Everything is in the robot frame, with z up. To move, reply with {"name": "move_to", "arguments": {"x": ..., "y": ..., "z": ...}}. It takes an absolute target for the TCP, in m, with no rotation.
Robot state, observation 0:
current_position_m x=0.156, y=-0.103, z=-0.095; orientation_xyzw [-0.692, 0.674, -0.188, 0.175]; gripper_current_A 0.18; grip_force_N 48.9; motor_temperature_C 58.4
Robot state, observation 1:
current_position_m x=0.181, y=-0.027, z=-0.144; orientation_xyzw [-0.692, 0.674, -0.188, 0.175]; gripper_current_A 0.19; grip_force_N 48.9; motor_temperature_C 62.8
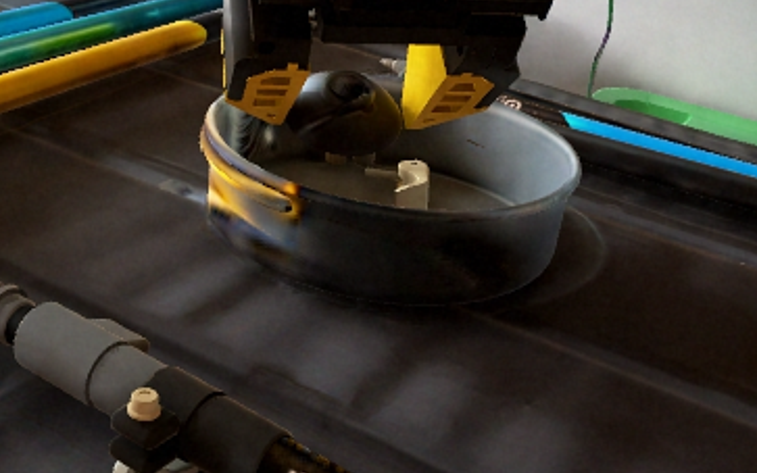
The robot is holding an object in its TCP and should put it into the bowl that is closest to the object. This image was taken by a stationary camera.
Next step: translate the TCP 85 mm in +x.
{"name": "move_to", "arguments": {"x": 0.266, "y": -0.027, "z": -0.144}}
